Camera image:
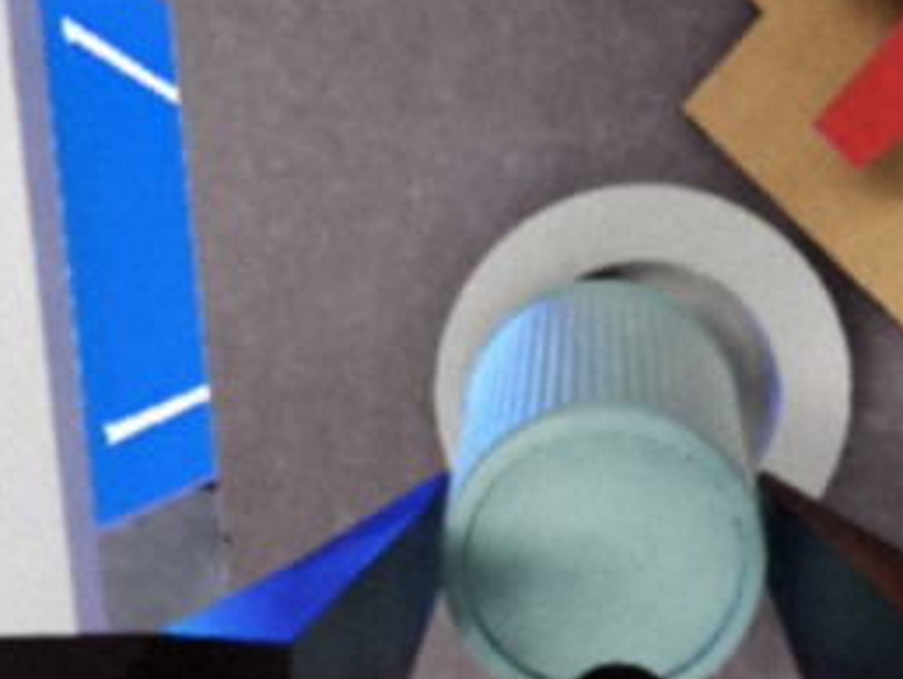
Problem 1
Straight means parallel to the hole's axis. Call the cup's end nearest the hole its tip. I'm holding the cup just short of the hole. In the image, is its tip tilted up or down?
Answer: Up
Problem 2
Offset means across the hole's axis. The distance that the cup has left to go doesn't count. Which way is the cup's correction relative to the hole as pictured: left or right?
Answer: Right
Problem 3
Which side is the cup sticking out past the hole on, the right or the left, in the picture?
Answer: left
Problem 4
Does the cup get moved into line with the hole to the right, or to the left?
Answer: right
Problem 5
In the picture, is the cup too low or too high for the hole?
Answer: It's too low in the picture.
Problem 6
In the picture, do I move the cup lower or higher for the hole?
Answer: Move it higher in the picture.
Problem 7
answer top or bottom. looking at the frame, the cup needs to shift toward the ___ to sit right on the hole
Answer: top
